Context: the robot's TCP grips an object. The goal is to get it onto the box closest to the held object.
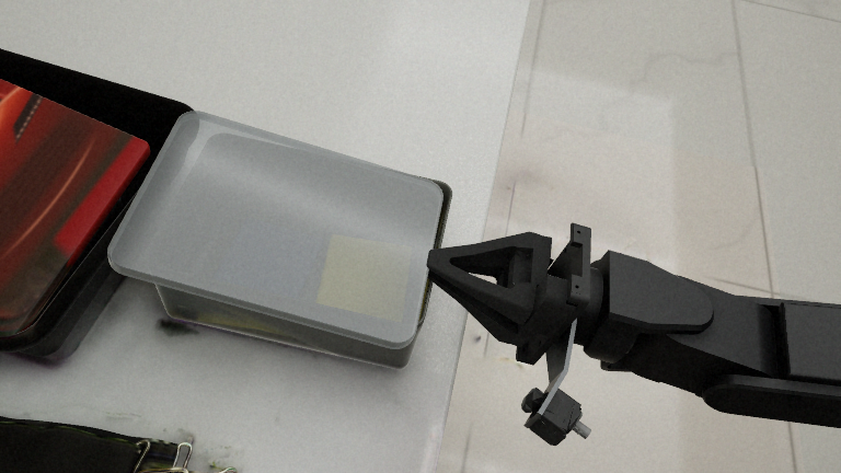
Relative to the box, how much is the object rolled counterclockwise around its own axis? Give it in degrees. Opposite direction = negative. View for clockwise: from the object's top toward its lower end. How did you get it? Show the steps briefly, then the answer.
Across its lower end, its midline runs from [146, 184] to [428, 265]
Matched to the box, that would run from [147, 181] to [427, 268]
So it's rolled about 1° counterclockwise
Answer: 1

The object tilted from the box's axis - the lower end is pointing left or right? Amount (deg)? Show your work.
Lower end at [290, 225]
10 mm back along its center line: [291, 217]
If it were straight, that would be at [289, 216]
The difference has a component of 1.7 px right
At about 1.47 px/mm, that's 1.7 / 1.47 = 1.2 mm
Its top leans asin(1.2 / 10) = 7° that way, so its lower end points left
Answer: Left, 7 degrees

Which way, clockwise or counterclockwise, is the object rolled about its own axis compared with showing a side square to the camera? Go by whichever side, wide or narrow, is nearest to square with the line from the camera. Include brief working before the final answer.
Across its lower end, its midline runs from [146, 184] to [428, 265]
Square to the camera, that would run from [138, 200] to [430, 248]
So it's rolled about 8° clockwise
Answer: Clockwise

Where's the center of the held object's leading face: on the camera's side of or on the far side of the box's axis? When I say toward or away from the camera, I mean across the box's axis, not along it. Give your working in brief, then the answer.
Lower end at [290, 225], box at [308, 221]
Gap along the axis ≈ 17.5 mm
Pushed straight on, it lands at [290, 240]
Its miss has a component of 19.4 px towards the camera
Scale that way ≈ 1.07 px/mm
Offset = 19.4 / 1.07 = 18.1 mm
Answer: Camera's side

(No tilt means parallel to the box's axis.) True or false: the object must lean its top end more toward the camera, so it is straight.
False

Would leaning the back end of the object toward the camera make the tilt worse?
Yes
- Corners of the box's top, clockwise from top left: [213, 129], [455, 183], [423, 330], [137, 264]
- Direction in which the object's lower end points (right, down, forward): [-0.24, 0.55, 0.80]
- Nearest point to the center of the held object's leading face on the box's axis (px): [308, 205]
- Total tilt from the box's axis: 8 degrees
